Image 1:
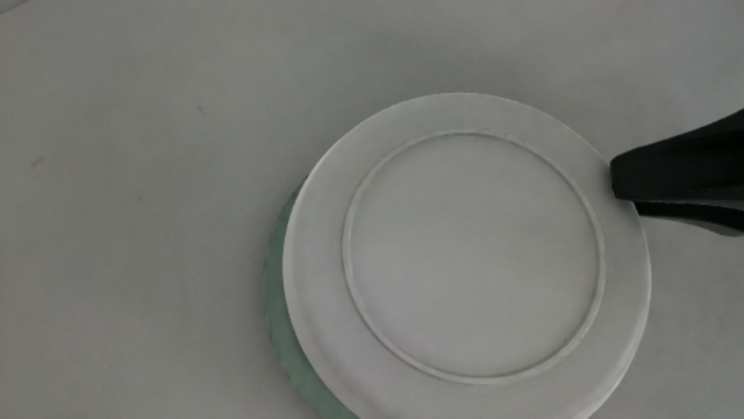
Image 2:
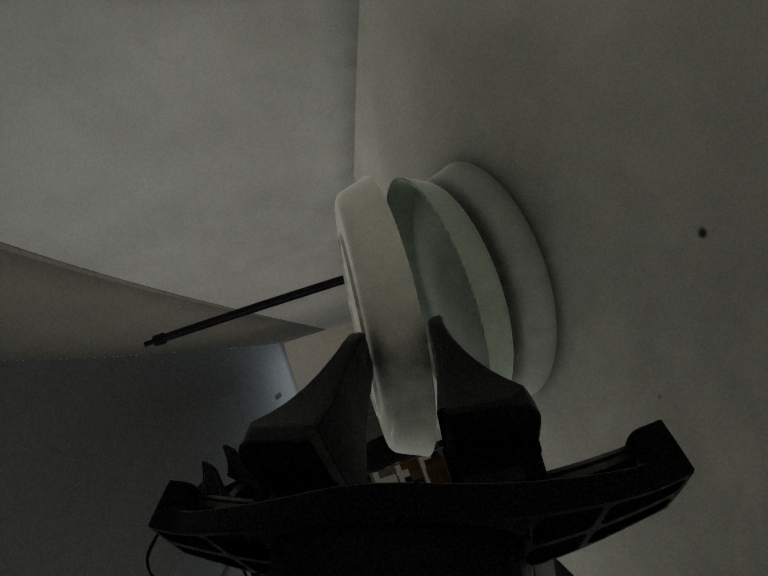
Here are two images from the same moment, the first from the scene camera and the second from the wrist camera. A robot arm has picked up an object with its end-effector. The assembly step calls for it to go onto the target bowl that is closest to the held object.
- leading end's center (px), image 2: (390, 317)
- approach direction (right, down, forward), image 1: [-0.05, 0.23, 0.97]
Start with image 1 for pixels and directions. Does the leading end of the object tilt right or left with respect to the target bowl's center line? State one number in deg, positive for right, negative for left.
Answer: 2
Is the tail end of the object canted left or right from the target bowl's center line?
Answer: left
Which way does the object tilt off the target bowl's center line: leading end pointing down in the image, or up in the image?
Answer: down
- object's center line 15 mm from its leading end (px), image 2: (367, 322)
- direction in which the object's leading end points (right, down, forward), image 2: [0.97, -0.20, 0.14]
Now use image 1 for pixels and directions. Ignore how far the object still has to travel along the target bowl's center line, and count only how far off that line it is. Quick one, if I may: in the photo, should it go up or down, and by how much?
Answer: Down, 9.0 mm
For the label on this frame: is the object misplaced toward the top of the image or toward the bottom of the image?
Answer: Top
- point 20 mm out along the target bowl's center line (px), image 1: (432, 276)
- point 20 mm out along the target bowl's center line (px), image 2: (402, 312)
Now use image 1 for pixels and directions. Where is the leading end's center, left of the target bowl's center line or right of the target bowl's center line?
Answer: right
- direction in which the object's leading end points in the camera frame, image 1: [-0.01, 0.32, 0.95]
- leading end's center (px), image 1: (464, 256)
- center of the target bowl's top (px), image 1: (426, 280)
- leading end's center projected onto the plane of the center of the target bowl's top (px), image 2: (433, 303)
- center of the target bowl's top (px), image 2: (427, 304)
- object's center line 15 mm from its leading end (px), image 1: (469, 249)
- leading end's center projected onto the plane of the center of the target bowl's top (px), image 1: (451, 264)
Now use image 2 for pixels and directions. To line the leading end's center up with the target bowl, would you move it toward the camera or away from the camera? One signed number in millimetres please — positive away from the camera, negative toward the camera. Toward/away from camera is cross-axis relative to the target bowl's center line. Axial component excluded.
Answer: 17.3
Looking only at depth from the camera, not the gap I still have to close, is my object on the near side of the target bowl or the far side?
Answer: It's on the near side.
